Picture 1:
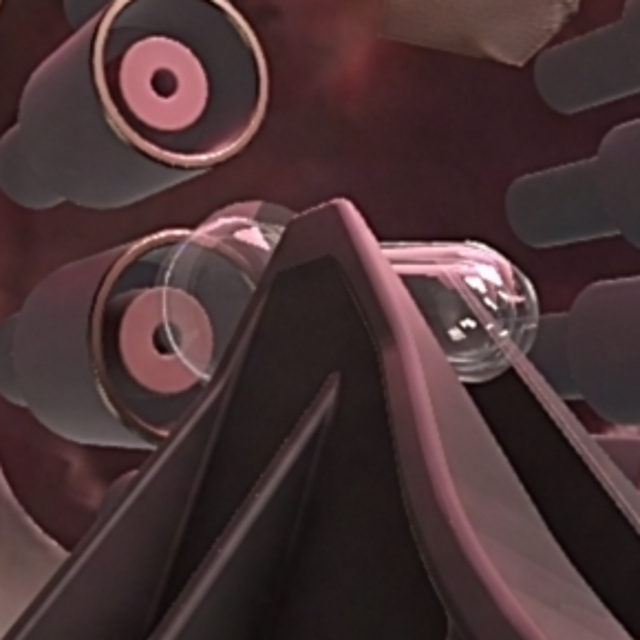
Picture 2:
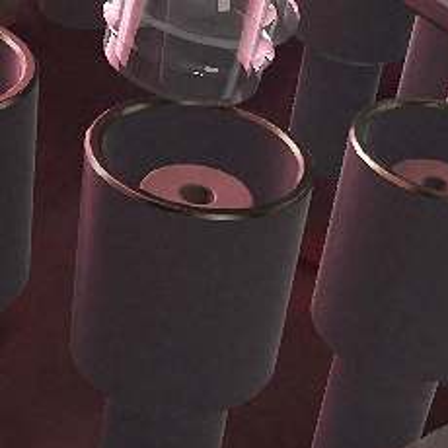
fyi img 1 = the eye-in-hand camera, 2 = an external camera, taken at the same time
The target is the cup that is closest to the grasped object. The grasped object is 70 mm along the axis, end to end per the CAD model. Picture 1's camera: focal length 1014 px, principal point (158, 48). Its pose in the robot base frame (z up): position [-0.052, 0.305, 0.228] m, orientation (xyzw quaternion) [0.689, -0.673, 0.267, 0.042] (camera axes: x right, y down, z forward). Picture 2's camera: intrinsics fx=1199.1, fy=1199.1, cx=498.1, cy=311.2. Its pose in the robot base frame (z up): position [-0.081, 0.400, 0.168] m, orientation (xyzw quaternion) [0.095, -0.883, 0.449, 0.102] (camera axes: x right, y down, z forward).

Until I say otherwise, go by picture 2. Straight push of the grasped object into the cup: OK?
No. Tilt the grasped object's rear end 6° left, pivoting on its leading end. Move the grasped object 0.0053 m right. Then push it straight in.
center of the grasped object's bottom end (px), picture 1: (220, 300)
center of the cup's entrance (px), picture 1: (188, 336)
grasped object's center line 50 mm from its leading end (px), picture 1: (408, 308)
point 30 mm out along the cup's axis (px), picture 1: (274, 325)
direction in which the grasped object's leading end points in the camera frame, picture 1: [-0.42, 0.20, 0.89]
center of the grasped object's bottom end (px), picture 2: (183, 62)
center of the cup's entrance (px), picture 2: (203, 150)
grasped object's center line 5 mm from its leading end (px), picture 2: (189, 35)
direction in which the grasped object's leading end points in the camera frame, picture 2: [-0.36, 0.74, 0.57]
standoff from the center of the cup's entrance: 0.0166 m
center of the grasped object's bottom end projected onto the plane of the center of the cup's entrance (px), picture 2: (172, 148)
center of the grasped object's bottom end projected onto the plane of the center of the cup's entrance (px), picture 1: (177, 308)
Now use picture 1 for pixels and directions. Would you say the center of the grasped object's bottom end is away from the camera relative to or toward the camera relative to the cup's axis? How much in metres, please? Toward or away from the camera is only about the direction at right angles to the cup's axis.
toward, 0.0014 m
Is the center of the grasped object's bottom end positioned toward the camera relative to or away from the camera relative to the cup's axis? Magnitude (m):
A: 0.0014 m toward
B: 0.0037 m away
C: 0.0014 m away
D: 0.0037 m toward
A
